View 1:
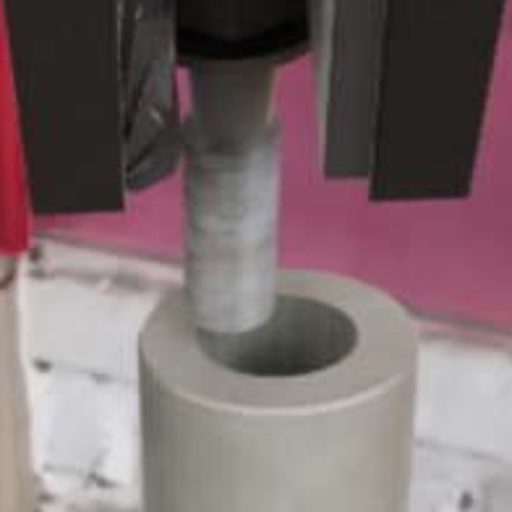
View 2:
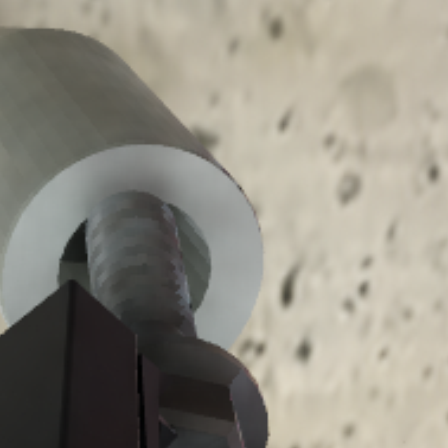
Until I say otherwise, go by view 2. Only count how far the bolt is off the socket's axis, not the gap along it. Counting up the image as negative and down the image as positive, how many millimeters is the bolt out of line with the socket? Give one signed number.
-4.5 mm

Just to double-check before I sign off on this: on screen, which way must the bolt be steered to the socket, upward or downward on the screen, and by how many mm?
Downward, 4.5 mm

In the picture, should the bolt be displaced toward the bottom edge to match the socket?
Yes

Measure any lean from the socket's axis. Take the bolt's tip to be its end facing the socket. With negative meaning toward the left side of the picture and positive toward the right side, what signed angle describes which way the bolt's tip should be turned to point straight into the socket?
-9.2°

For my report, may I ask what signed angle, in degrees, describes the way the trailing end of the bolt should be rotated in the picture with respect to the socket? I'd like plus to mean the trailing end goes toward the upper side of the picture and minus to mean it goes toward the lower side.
+8.9°

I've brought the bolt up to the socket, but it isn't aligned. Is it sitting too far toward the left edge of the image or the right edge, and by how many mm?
The left edge, 0.8 mm

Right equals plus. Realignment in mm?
0.8 mm
